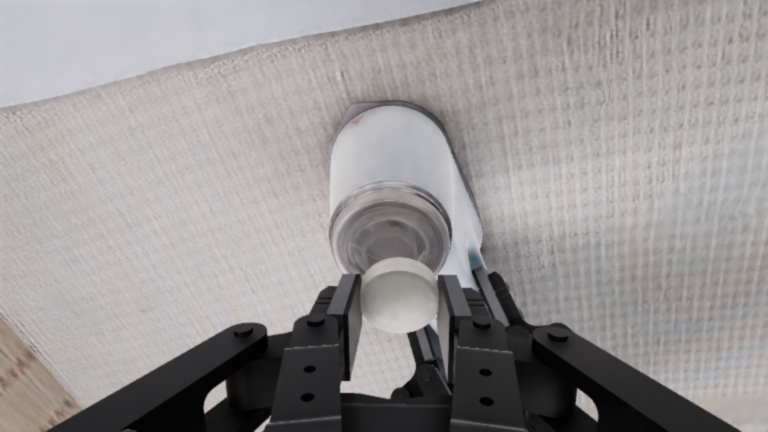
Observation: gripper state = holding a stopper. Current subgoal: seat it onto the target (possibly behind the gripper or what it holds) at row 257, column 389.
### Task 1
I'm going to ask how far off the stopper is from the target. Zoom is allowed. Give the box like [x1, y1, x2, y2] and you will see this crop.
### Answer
[340, 210, 500, 370]
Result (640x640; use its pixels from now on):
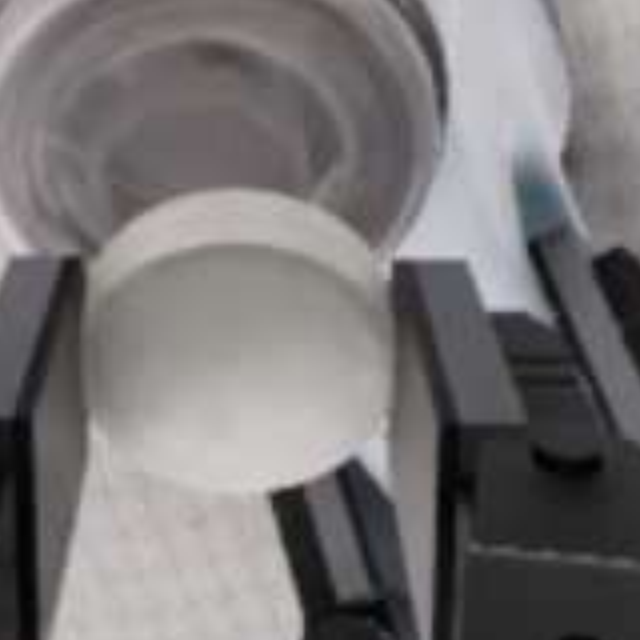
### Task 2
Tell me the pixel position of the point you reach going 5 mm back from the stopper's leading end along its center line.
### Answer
[237, 352]
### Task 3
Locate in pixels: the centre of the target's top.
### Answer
[198, 189]
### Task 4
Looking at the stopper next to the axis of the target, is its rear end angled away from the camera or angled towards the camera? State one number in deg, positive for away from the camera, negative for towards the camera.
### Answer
-1
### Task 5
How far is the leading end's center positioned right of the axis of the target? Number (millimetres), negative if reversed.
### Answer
4
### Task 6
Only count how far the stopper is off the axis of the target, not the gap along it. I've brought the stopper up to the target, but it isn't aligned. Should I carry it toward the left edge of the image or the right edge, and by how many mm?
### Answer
The left edge, 4 mm
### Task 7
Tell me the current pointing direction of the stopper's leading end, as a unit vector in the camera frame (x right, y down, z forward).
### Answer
[0.03, -0.48, 0.88]
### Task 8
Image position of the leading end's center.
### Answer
[237, 318]
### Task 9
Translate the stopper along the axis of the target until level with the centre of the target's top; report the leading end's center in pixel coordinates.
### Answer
[236, 208]
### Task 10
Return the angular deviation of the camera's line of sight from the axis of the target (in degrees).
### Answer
35°
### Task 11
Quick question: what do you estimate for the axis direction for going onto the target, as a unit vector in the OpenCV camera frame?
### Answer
[0.03, -0.49, 0.87]
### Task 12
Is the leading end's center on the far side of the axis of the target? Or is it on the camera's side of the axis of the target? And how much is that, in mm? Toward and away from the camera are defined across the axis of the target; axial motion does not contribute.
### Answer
far side, 2 mm
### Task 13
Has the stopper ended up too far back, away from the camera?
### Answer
Yes
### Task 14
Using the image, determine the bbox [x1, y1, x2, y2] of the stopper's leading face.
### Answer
[82, 189, 392, 436]
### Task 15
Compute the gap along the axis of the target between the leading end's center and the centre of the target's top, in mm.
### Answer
18 mm
